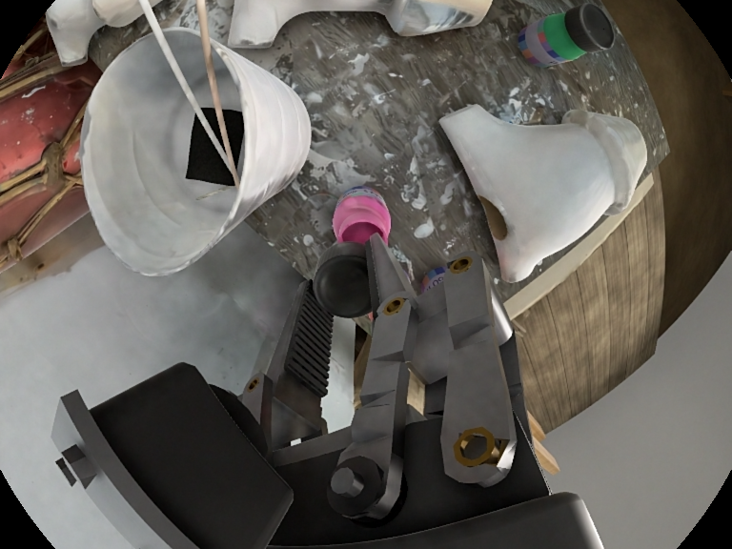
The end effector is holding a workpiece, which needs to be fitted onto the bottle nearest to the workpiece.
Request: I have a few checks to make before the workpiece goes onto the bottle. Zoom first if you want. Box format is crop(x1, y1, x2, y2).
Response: crop(290, 200, 440, 350)
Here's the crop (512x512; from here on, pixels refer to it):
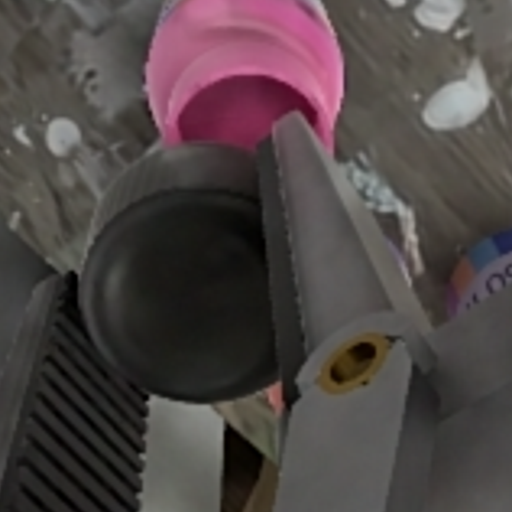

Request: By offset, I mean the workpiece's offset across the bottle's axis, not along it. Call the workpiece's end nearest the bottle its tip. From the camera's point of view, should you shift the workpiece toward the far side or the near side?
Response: The near side

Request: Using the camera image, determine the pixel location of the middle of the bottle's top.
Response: [248, 149]

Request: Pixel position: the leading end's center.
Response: [204, 248]

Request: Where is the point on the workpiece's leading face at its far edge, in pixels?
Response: [205, 346]

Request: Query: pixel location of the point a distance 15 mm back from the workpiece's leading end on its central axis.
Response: [203, 298]

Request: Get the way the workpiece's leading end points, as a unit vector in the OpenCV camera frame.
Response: [-0.04, -0.46, 0.89]

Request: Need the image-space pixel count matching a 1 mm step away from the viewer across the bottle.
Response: 5.8

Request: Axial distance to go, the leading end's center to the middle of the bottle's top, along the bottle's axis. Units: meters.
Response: 0.015 m

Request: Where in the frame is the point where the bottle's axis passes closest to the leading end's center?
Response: [250, 185]
